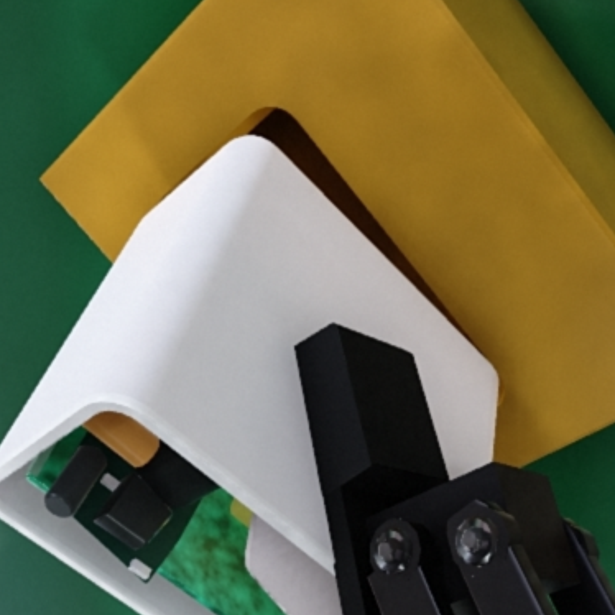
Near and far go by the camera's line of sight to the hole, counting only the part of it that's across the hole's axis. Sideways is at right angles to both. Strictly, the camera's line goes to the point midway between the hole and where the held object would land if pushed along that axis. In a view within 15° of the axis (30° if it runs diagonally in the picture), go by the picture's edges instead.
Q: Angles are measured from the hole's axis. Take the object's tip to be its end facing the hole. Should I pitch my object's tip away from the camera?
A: Yes.

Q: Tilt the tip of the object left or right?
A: Right

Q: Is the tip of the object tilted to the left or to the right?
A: The tip is tilted to the left.

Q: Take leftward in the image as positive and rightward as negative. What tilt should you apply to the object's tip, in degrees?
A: -13.1°

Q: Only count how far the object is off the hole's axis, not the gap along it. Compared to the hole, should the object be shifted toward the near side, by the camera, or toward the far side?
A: Toward the far side, 3.9 mm.
